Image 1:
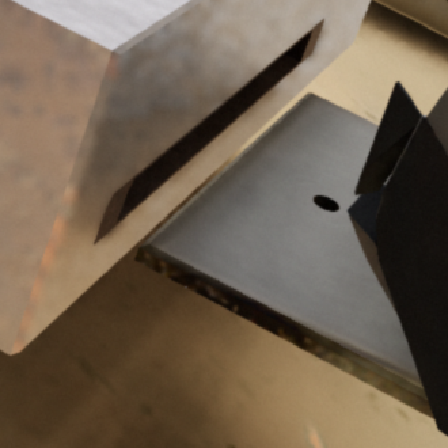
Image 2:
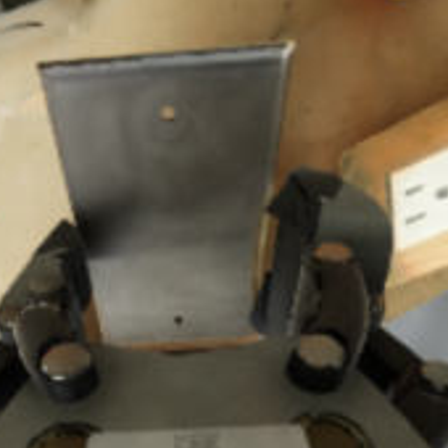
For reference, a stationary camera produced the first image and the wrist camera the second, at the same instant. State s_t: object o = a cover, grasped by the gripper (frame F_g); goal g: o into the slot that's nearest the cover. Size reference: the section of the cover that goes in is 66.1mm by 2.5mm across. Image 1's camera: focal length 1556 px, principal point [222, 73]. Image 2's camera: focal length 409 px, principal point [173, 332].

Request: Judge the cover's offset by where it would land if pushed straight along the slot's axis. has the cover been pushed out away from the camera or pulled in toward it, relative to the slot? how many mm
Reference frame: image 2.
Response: pushed out away from the camera, 5.4 mm
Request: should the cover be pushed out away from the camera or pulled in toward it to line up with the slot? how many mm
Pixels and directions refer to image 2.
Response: pulled in toward the camera, 5.4 mm
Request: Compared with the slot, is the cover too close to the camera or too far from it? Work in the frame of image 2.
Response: Too far
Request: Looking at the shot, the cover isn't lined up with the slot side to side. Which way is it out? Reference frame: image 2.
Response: Right
